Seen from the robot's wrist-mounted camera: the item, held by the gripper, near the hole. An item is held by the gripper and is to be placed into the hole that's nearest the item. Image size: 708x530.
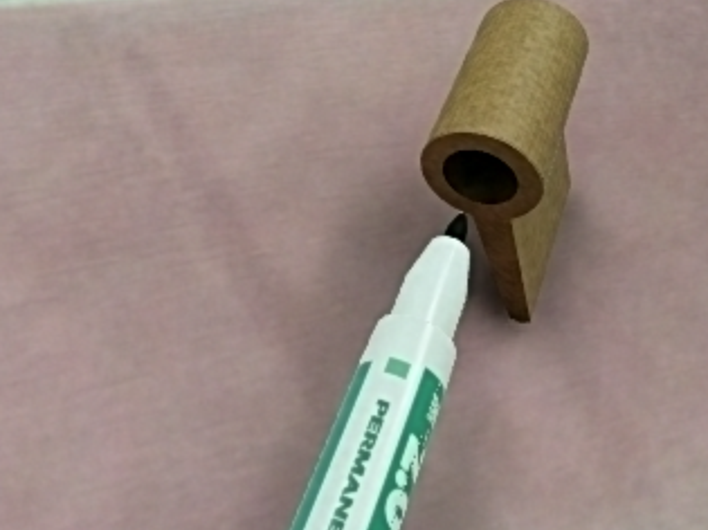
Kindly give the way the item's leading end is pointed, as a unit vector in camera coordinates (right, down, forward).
[0.41, -0.65, 0.65]
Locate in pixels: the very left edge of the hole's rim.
(443,163)
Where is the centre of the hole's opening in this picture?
(479,177)
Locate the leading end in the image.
(462,216)
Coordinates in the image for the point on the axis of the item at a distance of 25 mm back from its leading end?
(426,313)
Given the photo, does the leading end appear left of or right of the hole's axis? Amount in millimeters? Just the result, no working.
0.4 mm left
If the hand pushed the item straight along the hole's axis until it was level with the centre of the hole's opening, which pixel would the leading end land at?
(474,185)
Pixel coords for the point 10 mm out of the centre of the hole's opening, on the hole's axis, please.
(466,212)
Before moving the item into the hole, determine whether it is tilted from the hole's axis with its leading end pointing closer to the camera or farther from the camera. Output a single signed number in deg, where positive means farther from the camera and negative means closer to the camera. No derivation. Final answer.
0.7
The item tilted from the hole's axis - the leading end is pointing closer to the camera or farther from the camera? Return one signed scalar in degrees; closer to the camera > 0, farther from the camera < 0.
-0.7
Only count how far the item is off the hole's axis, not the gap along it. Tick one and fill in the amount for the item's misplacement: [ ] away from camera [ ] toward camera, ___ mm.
Away from camera, 3.0 mm
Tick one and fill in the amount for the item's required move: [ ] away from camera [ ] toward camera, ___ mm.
Toward camera, 3.0 mm
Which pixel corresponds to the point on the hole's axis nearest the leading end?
(467,208)
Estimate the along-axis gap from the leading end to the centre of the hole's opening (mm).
9.0
